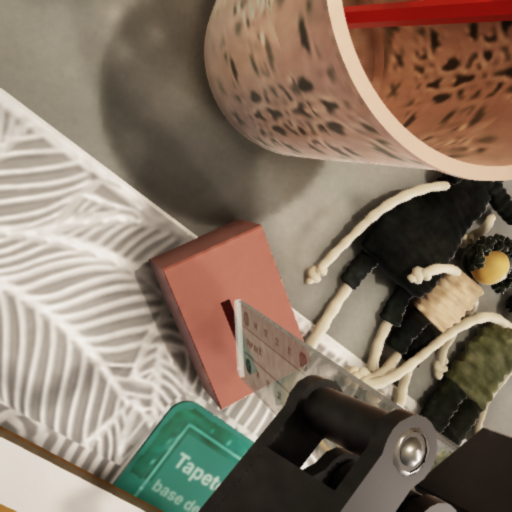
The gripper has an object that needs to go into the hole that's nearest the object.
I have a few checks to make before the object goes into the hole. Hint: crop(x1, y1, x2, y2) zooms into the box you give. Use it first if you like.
crop(170, 240, 340, 410)
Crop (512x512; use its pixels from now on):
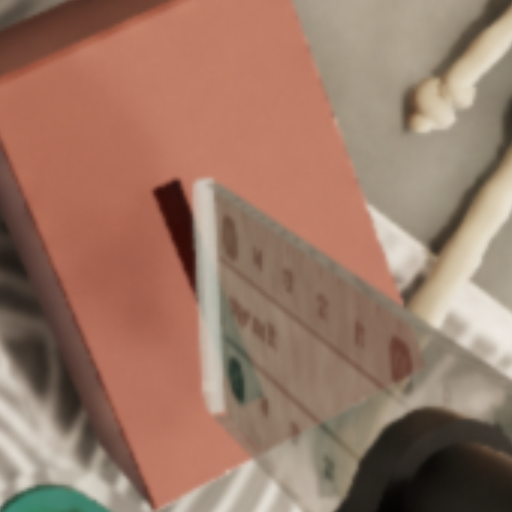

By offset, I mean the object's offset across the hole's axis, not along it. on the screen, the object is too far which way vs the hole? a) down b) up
b

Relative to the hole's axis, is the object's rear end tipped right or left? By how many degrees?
left, 1 degree

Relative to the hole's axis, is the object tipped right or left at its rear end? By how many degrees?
left, 1 degree

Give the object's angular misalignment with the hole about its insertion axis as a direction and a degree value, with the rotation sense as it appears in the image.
clockwise 19 deg

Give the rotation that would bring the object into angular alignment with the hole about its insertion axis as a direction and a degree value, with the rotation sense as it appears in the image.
anticlockwise 19 deg

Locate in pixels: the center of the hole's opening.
(209, 294)

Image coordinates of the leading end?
(204, 291)

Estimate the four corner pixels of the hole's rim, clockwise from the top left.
(152, 190), (178, 177), (264, 395), (239, 408)

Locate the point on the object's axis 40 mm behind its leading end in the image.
(321, 392)

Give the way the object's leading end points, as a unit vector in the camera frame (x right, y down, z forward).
[-0.33, -0.14, 0.93]

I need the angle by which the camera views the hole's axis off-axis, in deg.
25 degrees

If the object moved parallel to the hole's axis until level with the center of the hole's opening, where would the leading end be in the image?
(197, 285)

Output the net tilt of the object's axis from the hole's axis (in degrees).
1 degree
